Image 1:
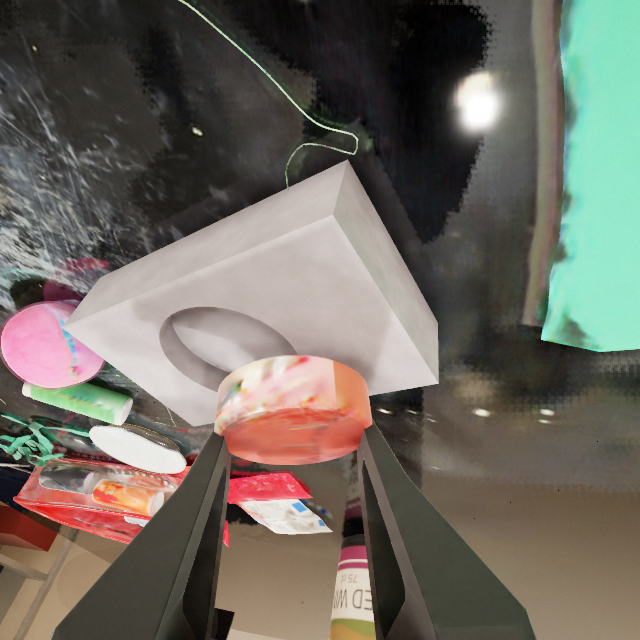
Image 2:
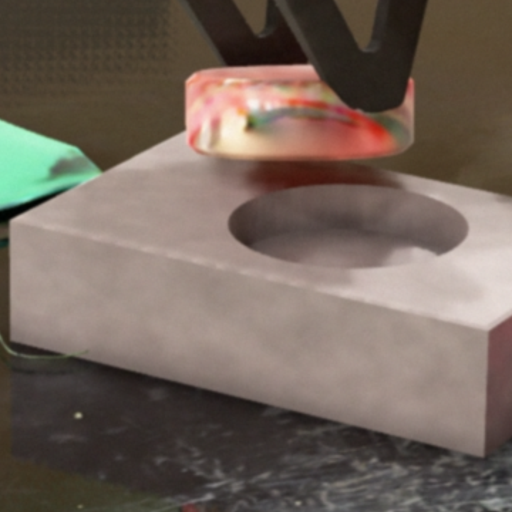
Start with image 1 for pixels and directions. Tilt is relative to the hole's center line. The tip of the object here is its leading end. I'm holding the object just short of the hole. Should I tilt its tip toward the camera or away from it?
Away from the camera.
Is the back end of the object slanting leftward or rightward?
It slants rightward.
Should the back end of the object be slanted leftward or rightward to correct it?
It should be slanted leftward.
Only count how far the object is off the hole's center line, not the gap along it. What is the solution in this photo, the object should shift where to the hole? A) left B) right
A
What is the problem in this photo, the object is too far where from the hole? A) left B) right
B
